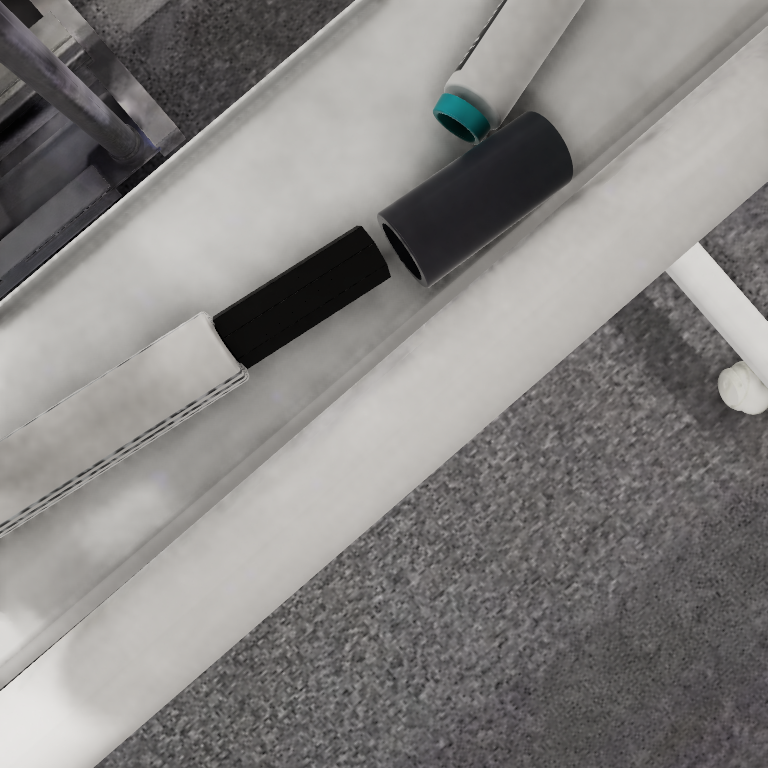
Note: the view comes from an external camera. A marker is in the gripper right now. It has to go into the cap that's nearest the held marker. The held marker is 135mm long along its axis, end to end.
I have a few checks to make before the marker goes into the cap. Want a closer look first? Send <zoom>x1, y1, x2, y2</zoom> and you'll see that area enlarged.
<zoom>210, 130, 500, 420</zoom>
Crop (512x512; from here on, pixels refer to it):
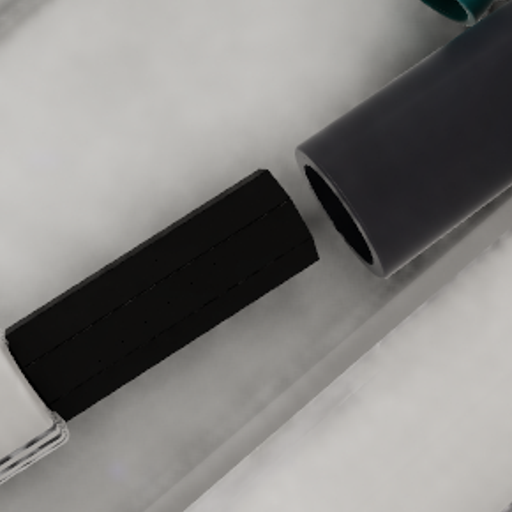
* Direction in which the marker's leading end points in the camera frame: [0.83, -0.55, 0.07]

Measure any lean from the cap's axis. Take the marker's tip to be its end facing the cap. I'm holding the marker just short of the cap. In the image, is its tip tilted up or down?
Down
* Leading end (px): (289, 214)
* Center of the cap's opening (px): (341, 213)
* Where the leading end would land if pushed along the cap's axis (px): (325, 188)
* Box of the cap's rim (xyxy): [306, 162, 376, 263]
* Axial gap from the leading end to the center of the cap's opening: 5.6 mm

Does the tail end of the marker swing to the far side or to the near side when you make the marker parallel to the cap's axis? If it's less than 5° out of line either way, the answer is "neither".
neither

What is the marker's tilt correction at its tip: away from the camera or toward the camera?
The tip needs 3° toward the camera.
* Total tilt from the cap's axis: 4°
